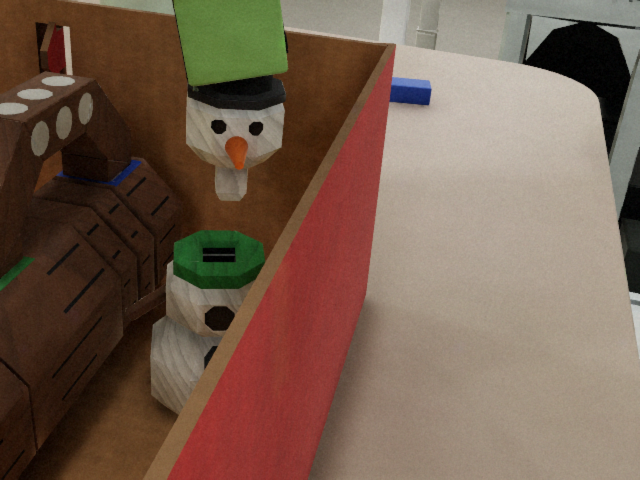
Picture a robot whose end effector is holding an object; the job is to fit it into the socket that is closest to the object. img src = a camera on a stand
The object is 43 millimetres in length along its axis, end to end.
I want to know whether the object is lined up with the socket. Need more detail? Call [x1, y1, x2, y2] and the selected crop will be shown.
[130, 80, 350, 300]
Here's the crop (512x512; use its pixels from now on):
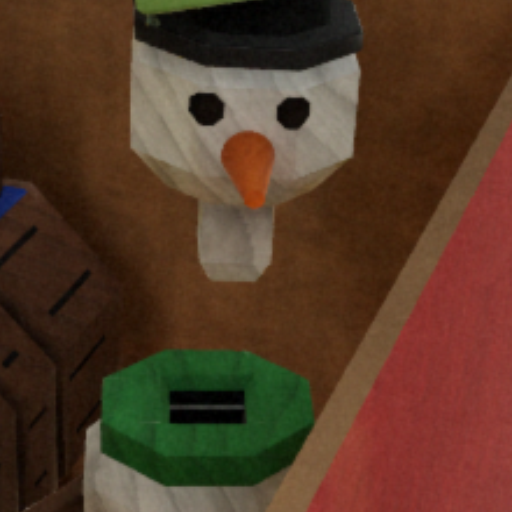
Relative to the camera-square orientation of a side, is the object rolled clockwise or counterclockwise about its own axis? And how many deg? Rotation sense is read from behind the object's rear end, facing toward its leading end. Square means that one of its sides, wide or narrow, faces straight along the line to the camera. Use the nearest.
counterclockwise, 4.5°
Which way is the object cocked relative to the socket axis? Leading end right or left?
left
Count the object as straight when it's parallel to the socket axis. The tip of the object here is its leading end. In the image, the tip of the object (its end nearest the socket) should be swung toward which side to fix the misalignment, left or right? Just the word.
right
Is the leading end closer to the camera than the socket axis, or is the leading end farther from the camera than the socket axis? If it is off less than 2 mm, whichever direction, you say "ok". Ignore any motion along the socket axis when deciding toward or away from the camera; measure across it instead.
ok
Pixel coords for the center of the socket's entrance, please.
[207, 399]
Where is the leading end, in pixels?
[232, 271]
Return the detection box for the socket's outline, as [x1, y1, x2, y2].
[163, 377, 253, 421]
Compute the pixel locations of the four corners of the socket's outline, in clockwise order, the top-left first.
[163, 377], [249, 378], [253, 421], [164, 421]
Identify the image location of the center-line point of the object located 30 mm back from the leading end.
[246, 22]
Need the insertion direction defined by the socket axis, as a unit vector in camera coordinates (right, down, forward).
[-0.08, 0.87, 0.48]
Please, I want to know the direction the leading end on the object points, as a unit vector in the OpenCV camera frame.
[-0.11, 0.87, 0.48]
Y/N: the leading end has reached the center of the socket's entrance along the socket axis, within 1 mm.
no
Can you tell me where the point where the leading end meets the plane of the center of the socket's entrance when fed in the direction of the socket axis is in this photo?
[228, 397]
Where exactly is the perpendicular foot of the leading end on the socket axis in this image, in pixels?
[210, 273]
